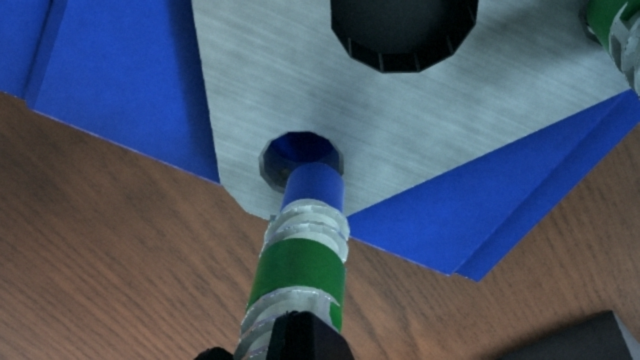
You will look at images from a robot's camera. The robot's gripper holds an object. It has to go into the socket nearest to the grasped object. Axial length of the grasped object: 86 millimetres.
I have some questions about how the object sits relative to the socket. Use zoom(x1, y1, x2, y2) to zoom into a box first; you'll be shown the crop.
zoom(160, 70, 440, 350)
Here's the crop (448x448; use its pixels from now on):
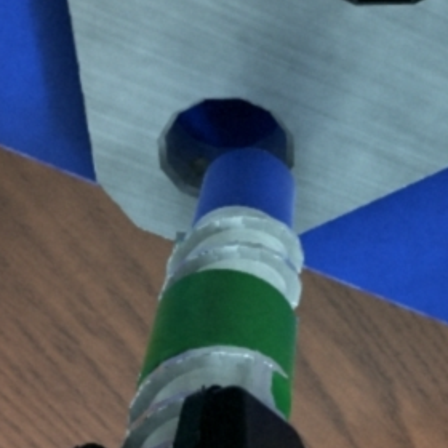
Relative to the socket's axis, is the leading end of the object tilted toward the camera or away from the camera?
Away
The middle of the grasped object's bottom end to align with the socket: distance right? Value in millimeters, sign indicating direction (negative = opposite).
-4
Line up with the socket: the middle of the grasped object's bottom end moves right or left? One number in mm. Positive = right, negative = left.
-4
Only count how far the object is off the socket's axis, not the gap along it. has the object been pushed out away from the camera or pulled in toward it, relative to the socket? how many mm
pushed out away from the camera, 4 mm
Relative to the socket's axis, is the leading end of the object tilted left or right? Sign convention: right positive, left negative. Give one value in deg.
5
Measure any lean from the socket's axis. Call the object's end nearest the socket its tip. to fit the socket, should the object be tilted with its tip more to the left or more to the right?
left
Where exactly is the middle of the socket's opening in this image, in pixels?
x=226, y=152
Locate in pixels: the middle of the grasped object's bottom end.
x=250, y=179
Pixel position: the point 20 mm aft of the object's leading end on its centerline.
x=239, y=247
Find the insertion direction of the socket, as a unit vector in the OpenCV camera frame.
[0.01, -0.63, 0.78]
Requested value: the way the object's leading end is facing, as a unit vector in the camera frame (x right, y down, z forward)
[0.08, -0.52, 0.85]
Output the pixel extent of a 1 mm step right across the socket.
5.8
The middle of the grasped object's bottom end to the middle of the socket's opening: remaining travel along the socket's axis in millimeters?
3 mm
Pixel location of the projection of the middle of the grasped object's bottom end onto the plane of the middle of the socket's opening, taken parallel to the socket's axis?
x=250, y=169
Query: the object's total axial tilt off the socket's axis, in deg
9
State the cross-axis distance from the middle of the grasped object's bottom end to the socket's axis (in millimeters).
6
